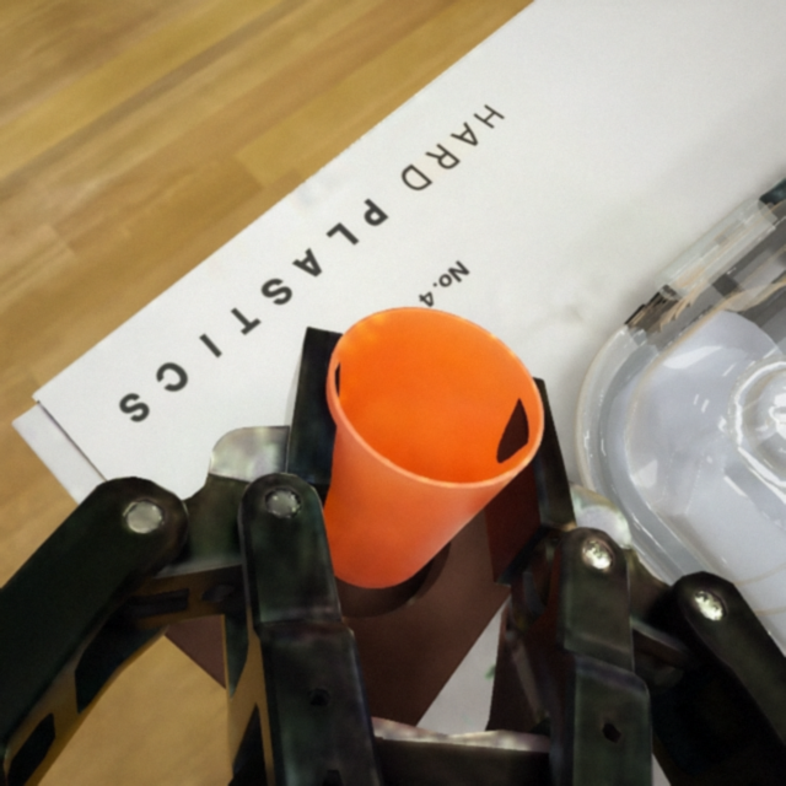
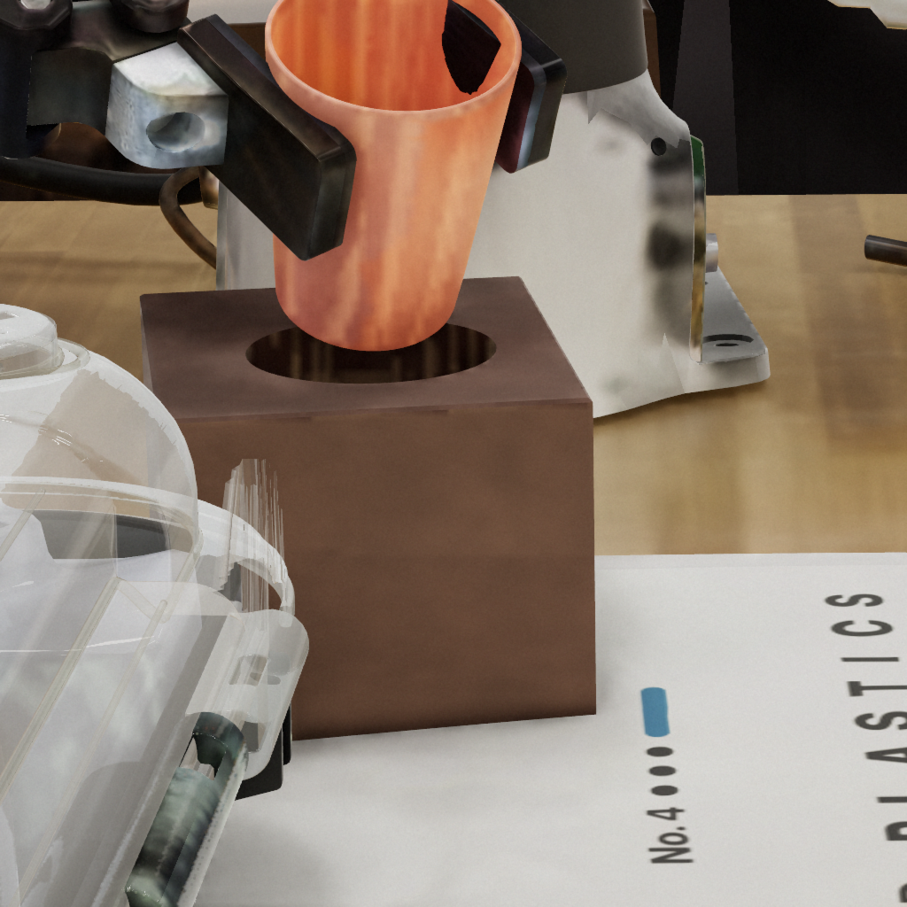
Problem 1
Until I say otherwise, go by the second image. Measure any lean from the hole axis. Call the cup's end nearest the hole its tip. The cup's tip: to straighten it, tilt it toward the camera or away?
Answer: Toward, by 24.7°.
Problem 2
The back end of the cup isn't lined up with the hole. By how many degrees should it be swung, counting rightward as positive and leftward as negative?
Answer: -6.2°
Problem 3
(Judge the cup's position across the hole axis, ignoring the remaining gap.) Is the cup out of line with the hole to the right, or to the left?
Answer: left
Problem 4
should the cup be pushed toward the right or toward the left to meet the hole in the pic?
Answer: toward the right
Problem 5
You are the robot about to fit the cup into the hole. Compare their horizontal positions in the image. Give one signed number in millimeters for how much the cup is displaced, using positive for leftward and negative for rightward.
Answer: +0.8 mm
